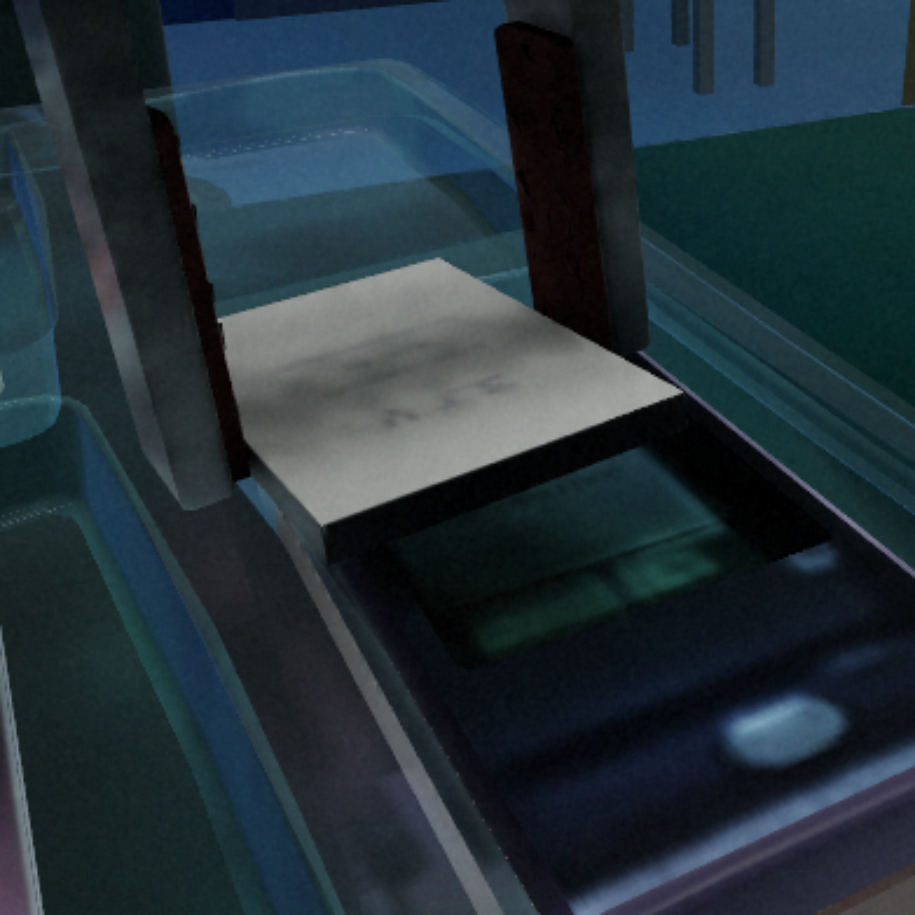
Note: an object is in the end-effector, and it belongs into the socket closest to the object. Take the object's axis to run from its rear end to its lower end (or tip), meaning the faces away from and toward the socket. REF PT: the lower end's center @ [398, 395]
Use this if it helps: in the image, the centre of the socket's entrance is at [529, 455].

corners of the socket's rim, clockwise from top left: [275, 385], [573, 315], [841, 540], [459, 677]
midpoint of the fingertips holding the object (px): [409, 391]
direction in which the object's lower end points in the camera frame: [0.09, 0.95, 0.31]
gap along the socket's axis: 6.0 mm
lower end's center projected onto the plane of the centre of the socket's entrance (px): [402, 438]
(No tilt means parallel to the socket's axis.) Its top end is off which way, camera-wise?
Away from the camera.
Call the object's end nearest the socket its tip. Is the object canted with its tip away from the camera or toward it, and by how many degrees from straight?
Tip toward the camera, 4°
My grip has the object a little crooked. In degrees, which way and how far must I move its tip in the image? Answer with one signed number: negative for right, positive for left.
4°
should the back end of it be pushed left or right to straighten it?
right
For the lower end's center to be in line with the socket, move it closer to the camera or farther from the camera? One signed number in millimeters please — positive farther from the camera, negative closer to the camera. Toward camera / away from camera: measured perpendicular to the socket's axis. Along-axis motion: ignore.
-7.5
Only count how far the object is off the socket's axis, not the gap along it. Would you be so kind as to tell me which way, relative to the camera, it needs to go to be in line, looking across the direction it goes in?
Toward the camera
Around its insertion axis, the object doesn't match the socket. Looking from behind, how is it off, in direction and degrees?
Counter-clockwise by 4°
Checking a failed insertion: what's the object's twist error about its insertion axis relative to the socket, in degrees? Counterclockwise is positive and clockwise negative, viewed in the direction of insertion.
4°
